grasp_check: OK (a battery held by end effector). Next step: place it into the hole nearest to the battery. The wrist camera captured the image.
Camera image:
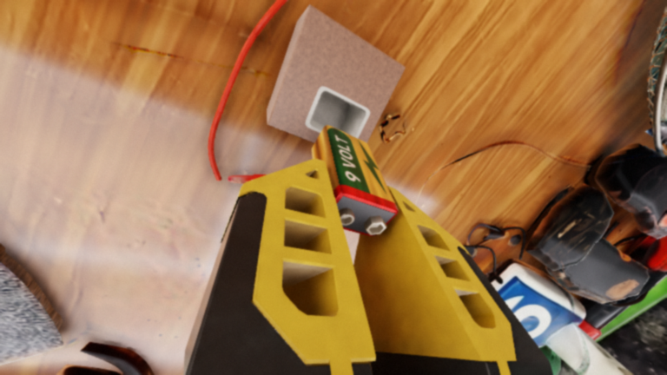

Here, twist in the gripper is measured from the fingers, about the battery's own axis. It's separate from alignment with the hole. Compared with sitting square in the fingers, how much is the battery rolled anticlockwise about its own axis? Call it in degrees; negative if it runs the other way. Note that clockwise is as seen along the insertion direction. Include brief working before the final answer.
Across its leading end, its midline runs from (317, 137) to (360, 156)
Square in the fingers, that would run from (317, 137) to (360, 155)
So it's rolled about 2° clockwise
Final answer: -2
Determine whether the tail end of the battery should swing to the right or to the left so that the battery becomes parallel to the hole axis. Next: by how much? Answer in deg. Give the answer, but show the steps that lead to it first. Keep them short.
Leading end at (339, 147)
30 mm back along its center line: (351, 187)
If it were straight, that would be at (362, 171)
The difference has a component of 9.0 px to the left
At about 2.51 px/mm, that's 9.0 / 2.51 = 3.6 mm
Its tail end leans asin(3.6 / 30) = 7° that way, so its leading end points to the right
Final answer: right, 7 degrees
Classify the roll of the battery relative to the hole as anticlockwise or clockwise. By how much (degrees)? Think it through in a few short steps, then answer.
Across its leading end, its midline runs from (317, 137) to (360, 156)
Matched to the hole, that would run from (317, 137) to (360, 155)
So it's rolled about 1° clockwise
Final answer: clockwise, 1 degree
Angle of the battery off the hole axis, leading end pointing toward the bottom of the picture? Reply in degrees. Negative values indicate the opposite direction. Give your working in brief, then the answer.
Leading end at (339, 147)
30 mm back along its center line: (351, 187)
If it were straight, that would be at (362, 171)
The difference has a component of 16.5 px toward the bottom of the picture
At about 2.38 px/mm, that's 16.5 / 2.38 = 6.9 mm
Its tail end leans asin(6.9 / 30) = 13° that way, so its leading end points toward the top of the picture
Final answer: -13
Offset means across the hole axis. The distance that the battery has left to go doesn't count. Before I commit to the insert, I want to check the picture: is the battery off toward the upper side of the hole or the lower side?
It's off toward the lower side in the picture.
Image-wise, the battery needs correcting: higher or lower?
Higher
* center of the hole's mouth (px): (338, 118)
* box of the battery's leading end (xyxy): [309, 122, 369, 167]
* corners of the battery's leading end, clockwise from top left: (325, 122), (369, 143), (352, 167), (309, 150)
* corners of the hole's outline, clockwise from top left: (323, 88), (367, 111), (351, 143), (308, 124)
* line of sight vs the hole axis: 19 degrees
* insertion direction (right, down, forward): [-0.25, -0.45, 0.86]
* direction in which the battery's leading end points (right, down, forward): [-0.13, -0.65, 0.75]
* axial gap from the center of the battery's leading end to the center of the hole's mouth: 24.4 mm
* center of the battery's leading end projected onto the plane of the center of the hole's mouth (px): (328, 134)
